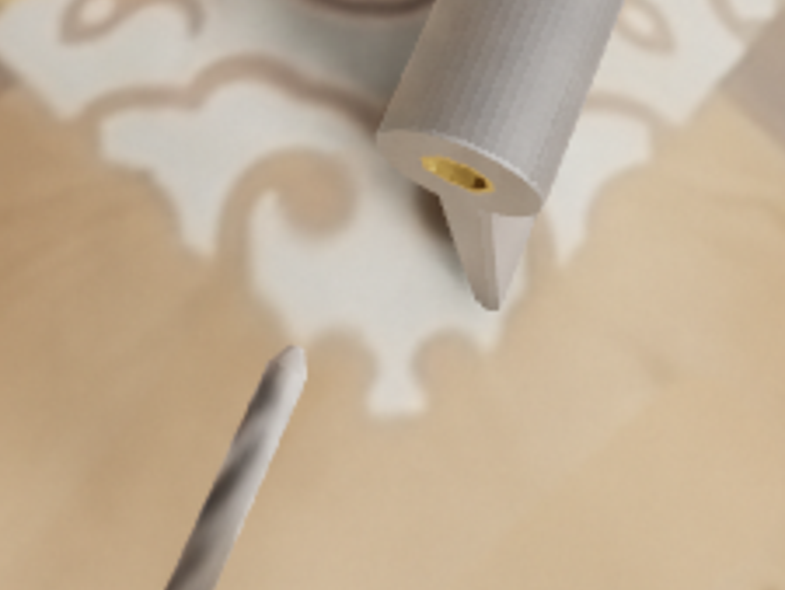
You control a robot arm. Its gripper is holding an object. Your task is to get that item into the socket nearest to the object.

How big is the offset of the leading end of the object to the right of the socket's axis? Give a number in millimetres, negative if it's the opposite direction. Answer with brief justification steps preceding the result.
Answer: Leading end at [297, 347], socket at [457, 174]
Gap along the axis ≈ 28.8 mm
Pushed straight in, it lands at [386, 147]
Its miss has a component of 76.2 px to the left
Scale that way ≈ 7.66 px/mm
Offset = 76.2 / 7.66 = 9.9 mm
Final answer: -9.9

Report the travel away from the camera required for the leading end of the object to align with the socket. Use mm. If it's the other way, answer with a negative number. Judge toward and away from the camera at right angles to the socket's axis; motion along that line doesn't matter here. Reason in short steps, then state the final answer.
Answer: Leading end at [297, 347], socket at [457, 174]
Gap along the axis ≈ 28.8 mm
Pushed straight in, it lands at [386, 147]
Its miss has a component of 3.8 px further from the camera
Scale that way ≈ 2.32 px/mm
Offset = 3.8 / 2.32 = 1.6 mm
Final answer: -1.6

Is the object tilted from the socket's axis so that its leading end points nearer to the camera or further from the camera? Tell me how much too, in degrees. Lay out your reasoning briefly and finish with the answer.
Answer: If it were straight, the object would be seen about 82° from end-on
It's seen about 85° from end-on
Its tail end leans 85 - 82 = 3° further from the camera, so its leading end points nearer to the camera
Final answer: Nearer, 3°

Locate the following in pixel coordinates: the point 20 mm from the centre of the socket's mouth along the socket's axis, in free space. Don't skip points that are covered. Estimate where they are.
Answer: [398, 314]

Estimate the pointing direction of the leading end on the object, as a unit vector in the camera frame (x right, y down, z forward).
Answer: [0.42, -0.86, 0.28]

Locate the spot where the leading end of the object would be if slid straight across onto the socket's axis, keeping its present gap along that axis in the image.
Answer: [371, 380]
